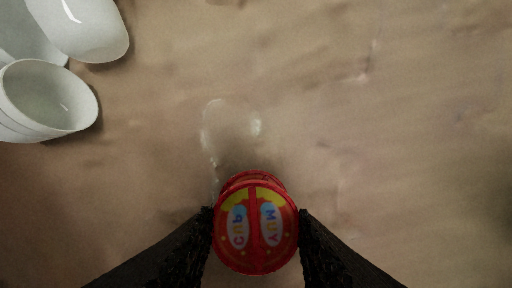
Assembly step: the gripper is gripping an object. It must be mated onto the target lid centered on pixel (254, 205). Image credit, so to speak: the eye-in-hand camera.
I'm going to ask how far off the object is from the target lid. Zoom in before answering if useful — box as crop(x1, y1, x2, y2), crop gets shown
crop(160, 118, 330, 288)
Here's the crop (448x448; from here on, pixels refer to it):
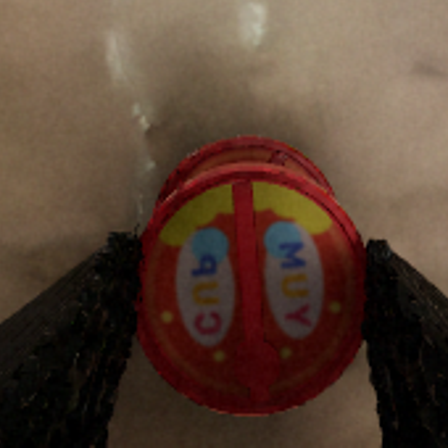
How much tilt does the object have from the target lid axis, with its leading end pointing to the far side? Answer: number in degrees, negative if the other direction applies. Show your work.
Leading end at [250, 278]
10 mm back along its center line: [250, 299]
If it were straight, that would be at [250, 300]
The difference has a component of 0.7 px to the near side
At about 5.22 px/mm, that's 0.7 / 5.22 = 0.1 mm
Its back end leans asin(0.1 / 10) = 1° that way, so its leading end points to the far side
So: 1
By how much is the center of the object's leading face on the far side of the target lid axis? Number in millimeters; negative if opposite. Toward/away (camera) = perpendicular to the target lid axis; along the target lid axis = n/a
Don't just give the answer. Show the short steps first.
Leading end at [250, 278], target lid at [248, 231]
Gap along the axis ≈ 23.0 mm
Pushed straight on, it lands at [250, 241]
Its miss has a component of 9.5 px to the far side
Scale that way ≈ 3.8 px/mm
Offset = 9.5 / 3.8 = 2.5 mm
So: 2.5
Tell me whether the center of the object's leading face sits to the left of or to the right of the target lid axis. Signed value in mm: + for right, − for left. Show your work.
Leading end at [250, 278], target lid at [248, 231]
Gap along the axis ≈ 23.0 mm
Pushed straight on, it lands at [250, 241]
Its miss has a component of 2.4 px right
Scale that way ≈ 3.76 px/mm
Offset = 2.4 / 3.76 = 0.6 mm
So: 0.6
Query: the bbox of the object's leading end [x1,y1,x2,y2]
[135, 162, 366, 397]
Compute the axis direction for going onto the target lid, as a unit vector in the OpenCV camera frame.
[0.00, 0.02, 1.00]
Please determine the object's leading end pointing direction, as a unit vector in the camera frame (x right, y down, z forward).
[0.00, 0.04, 1.00]
